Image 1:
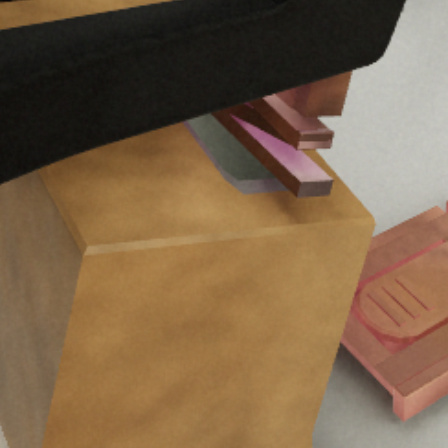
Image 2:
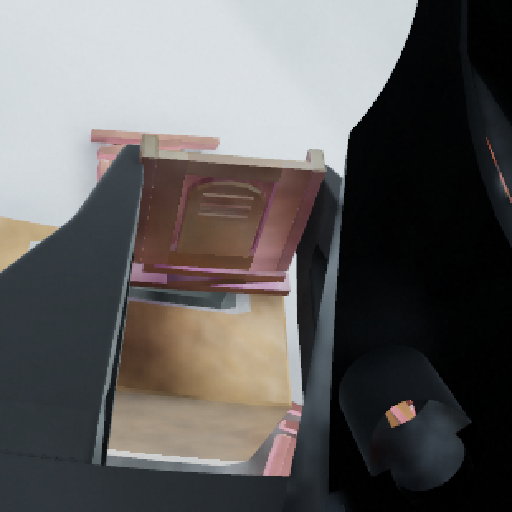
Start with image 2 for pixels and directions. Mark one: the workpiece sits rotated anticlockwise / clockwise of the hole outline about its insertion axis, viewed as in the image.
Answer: anticlockwise

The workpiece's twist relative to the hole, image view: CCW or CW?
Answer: CCW

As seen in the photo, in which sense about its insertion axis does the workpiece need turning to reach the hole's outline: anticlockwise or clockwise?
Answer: clockwise

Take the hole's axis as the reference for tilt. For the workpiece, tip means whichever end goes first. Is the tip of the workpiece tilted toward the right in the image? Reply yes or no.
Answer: yes

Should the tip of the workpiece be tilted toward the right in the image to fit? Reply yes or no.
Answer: no

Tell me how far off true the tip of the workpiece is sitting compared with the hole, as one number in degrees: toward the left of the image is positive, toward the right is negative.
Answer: -5°

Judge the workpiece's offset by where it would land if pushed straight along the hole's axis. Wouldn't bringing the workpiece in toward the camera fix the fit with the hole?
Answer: Yes

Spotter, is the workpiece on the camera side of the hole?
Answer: No

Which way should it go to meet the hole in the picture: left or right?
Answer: Left

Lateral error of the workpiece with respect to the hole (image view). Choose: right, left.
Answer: Right

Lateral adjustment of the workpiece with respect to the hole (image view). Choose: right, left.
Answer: Left
